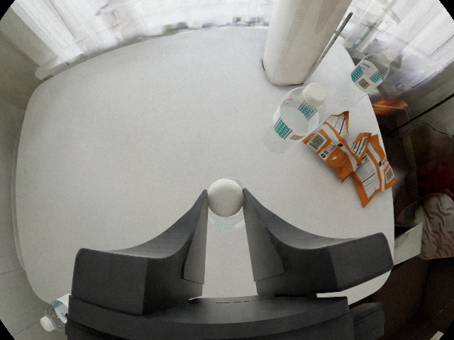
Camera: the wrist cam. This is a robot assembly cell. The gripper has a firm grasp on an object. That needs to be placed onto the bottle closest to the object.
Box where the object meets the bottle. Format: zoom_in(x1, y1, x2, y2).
zoom_in(170, 150, 270, 250)
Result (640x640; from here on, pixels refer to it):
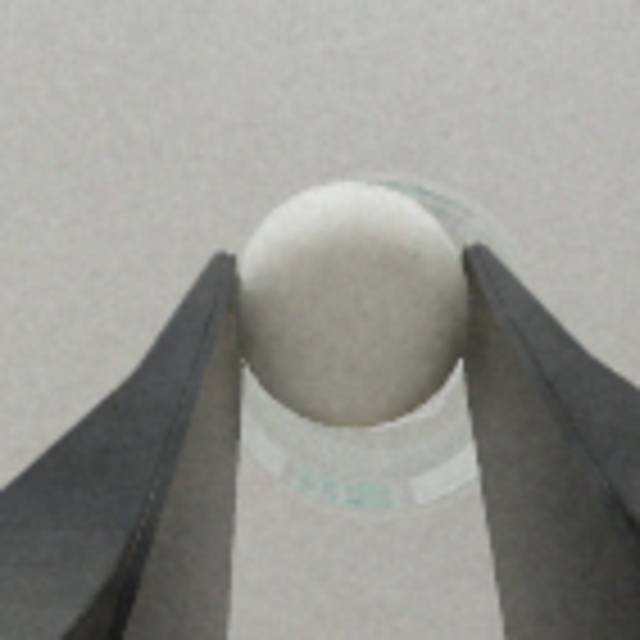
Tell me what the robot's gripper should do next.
Swing the object's back end 2° left and 16° up in the image, pivoting on its leading end. Move the object 5.3 mm right and 7.4 mm down in the image. Then guide it straight on.
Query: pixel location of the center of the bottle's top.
(387, 349)
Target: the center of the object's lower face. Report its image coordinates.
(350, 295)
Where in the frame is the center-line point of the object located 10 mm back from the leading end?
(353, 317)
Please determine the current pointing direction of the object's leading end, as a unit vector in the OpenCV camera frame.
[-0.05, -0.12, 0.99]
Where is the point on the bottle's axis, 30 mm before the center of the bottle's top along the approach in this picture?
(395, 356)
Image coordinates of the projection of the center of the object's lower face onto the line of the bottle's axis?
(393, 354)
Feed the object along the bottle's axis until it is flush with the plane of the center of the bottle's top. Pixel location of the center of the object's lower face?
(350, 298)
